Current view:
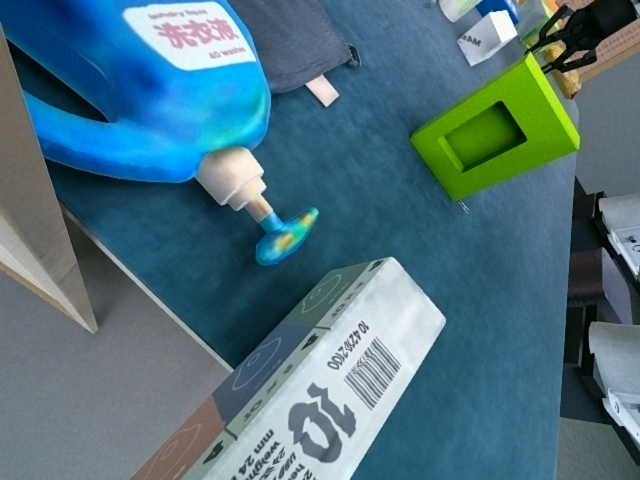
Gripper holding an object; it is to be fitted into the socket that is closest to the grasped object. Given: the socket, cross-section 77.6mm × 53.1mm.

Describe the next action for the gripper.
Swing the object's tail end 7° to the right and 7° toward the viewer, pivoting on its leading end. Roll it 2° clockwise, as seen from its tail end. Move the object 7.0 mm to the right. Then push it straight in.

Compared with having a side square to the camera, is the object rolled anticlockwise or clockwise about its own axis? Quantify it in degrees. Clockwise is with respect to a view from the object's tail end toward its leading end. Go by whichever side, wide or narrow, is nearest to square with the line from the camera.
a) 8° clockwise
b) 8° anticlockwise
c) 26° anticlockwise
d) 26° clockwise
d
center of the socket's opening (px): [479, 140]
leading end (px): [382, 291]
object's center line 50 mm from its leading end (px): [333, 351]
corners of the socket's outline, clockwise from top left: [436, 139], [502, 98], [528, 141], [460, 174]
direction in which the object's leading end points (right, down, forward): [0.64, -0.61, 0.46]
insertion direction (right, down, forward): [0.54, -0.60, 0.59]
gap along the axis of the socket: 249.7 mm
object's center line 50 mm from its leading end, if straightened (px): [344, 354]
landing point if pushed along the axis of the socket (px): [473, 137]
